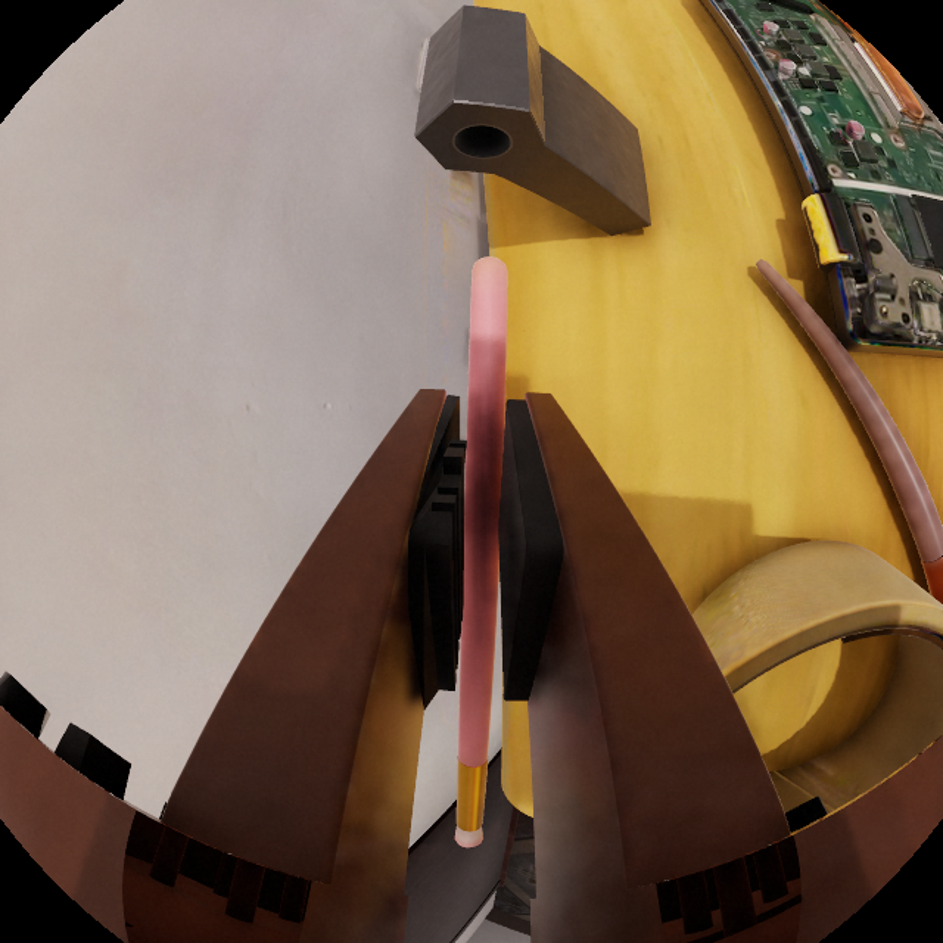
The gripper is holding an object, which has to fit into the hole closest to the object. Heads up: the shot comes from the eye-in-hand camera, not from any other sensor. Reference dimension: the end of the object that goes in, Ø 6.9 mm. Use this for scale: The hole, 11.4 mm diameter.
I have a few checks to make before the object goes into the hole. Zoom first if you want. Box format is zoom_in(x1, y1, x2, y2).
zoom_in(330, 60, 690, 420)
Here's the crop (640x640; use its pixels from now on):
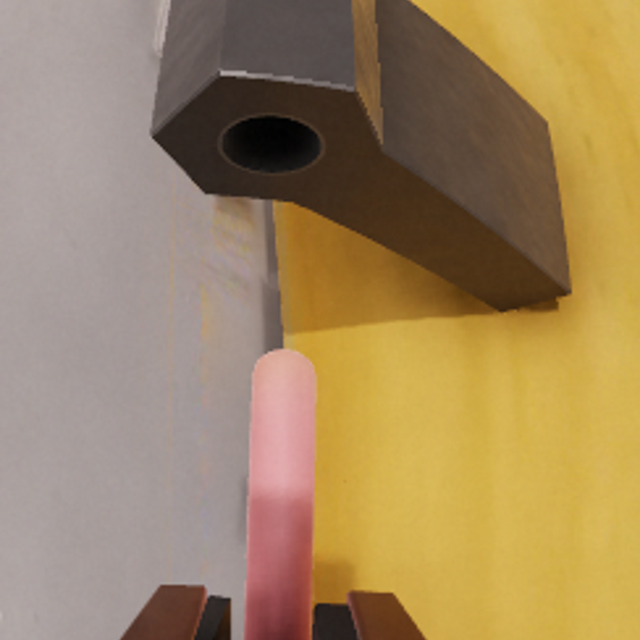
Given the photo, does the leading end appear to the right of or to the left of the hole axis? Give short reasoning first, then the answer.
Leading end at (284, 354), hole at (271, 145)
Gap along the axis ≈ 27.4 mm
Pushed straight in, it lands at (290, 163)
Its miss has a component of 19.8 px to the right
Scale that way ≈ 8.51 px/mm
Offset = 19.8 / 8.51 = 2.3 mm
So: Right
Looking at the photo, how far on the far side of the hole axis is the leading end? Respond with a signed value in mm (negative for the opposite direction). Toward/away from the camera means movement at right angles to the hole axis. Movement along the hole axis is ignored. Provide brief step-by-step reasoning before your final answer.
Leading end at (284, 354), hole at (271, 145)
Gap along the axis ≈ 27.4 mm
Pushed straight in, it lands at (290, 163)
Its miss has a component of 16.6 px further from the camera
Scale that way ≈ 4.81 px/mm
Offset = 16.6 / 4.81 = 3.5 mm
So: 3.5
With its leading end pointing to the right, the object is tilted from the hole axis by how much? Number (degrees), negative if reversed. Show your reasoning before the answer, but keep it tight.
Leading end at (284, 354)
20 mm back along its center line: (280, 529)
If it were straight, that would be at (278, 530)
The difference has a component of 2.1 px to the right
At about 9.62 px/mm, that's 2.1 / 9.62 = 0.2 mm
Its tail end leans asin(0.2 / 20) = 1° that way, so its leading end points to the left
So: -1
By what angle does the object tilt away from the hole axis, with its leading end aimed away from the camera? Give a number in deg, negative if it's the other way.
1
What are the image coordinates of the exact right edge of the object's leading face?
(313, 355)
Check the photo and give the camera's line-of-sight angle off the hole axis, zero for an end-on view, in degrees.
50°
